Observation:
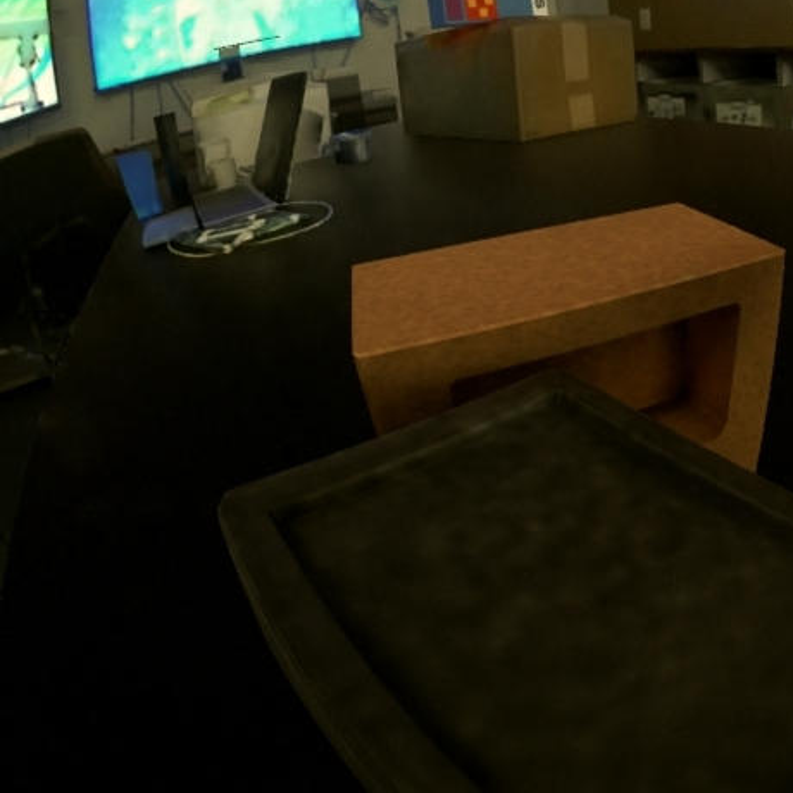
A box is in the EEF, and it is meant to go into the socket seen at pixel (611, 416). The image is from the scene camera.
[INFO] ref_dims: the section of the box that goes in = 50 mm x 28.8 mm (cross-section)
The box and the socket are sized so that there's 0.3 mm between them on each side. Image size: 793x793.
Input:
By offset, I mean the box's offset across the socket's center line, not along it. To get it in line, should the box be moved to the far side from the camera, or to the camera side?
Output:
To the far side from the camera, 12.0 mm.
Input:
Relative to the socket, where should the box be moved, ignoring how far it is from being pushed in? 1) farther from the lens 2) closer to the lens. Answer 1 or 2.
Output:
1
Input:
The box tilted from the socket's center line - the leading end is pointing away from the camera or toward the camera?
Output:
Toward
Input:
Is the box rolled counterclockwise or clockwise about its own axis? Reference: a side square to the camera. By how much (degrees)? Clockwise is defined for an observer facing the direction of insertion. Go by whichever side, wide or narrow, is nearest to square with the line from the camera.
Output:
Clockwise, 27°
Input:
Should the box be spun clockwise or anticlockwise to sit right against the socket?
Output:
anticlockwise
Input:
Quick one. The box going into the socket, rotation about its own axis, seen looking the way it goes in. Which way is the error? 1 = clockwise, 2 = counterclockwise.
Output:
1
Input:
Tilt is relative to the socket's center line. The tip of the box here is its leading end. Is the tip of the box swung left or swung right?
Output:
It's swung left.
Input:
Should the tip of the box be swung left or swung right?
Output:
It should be swung right.
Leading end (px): x=414, y=507
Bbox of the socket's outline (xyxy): [443, 301, 740, 520]
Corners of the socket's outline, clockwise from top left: x=443, y=382, x=740, y=301, x=727, y=433, x=477, y=520
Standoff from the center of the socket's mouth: 1.28 cm
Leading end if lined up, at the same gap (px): x=648, y=463
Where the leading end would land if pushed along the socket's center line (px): x=402, y=447
